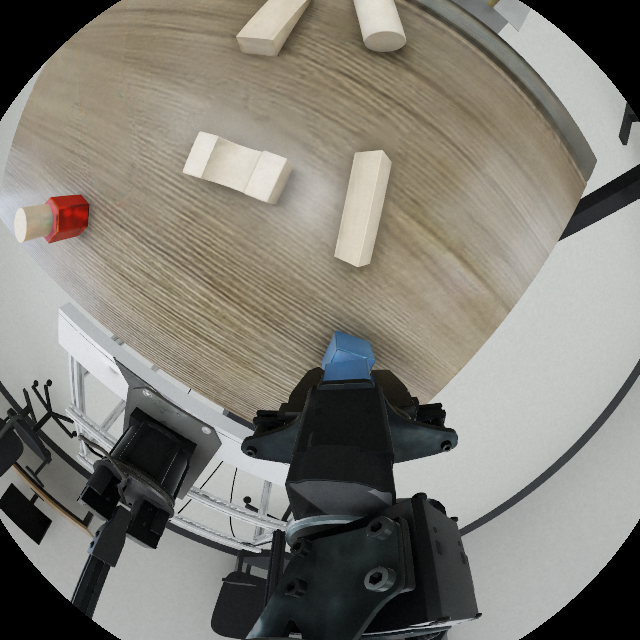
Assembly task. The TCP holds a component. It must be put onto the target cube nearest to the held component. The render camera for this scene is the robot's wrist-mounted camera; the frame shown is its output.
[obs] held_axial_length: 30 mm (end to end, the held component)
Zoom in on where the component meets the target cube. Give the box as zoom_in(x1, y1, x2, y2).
zoom_in(300, 320, 400, 420)
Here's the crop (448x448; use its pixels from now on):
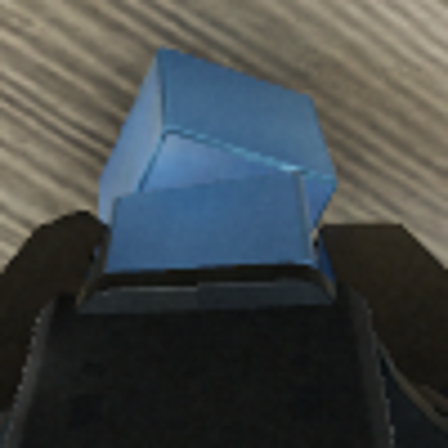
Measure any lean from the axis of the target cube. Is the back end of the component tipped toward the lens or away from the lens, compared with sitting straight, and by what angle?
Toward the lens, 8.0°
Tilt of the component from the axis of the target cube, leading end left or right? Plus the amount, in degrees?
3.4 degrees right
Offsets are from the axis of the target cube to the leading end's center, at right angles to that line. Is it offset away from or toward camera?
Away
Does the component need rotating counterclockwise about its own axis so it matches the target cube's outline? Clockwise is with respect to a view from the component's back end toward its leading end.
no
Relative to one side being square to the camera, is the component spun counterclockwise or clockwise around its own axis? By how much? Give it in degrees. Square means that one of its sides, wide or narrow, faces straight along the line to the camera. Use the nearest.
9.0 degrees counterclockwise
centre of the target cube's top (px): [216, 232]
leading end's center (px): [220, 262]
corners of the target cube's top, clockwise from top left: [163, 124], [343, 182], [262, 327], [93, 277]
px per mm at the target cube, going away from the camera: 5.2
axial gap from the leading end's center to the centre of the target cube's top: 4.1 mm
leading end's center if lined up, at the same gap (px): [218, 247]
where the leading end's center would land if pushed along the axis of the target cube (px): [218, 246]
